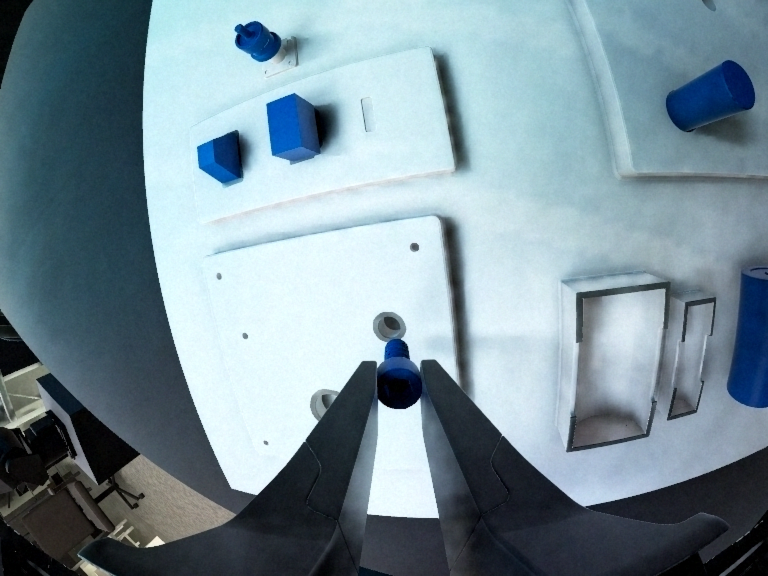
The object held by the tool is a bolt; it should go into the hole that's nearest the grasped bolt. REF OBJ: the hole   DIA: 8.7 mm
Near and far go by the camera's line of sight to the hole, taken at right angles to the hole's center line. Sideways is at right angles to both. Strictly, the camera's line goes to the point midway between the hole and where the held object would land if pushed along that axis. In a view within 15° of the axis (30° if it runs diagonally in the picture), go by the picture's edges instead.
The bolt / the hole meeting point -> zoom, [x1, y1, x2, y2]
[340, 290, 450, 400]
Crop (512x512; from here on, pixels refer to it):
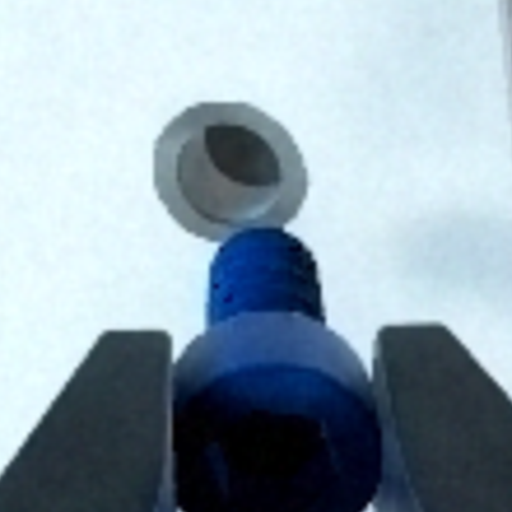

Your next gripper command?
Tilt the bolt's rear end 11° left and 7° away from the camera, pivoting on its leading end. Shift the bolt 6.3 mm left. Then guide it straight in.

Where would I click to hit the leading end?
(263, 276)

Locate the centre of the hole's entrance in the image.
(228, 175)

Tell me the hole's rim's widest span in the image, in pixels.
108 px

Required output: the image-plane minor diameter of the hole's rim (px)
98 px

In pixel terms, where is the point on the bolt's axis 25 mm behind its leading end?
(272, 435)

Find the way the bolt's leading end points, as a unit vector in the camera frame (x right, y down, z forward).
[0.01, -0.20, 0.98]

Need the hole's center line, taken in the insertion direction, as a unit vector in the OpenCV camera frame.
[0.23, -0.21, 0.95]

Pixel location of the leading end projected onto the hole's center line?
(188, 233)

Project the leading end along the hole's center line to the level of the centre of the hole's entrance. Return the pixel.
(296, 213)
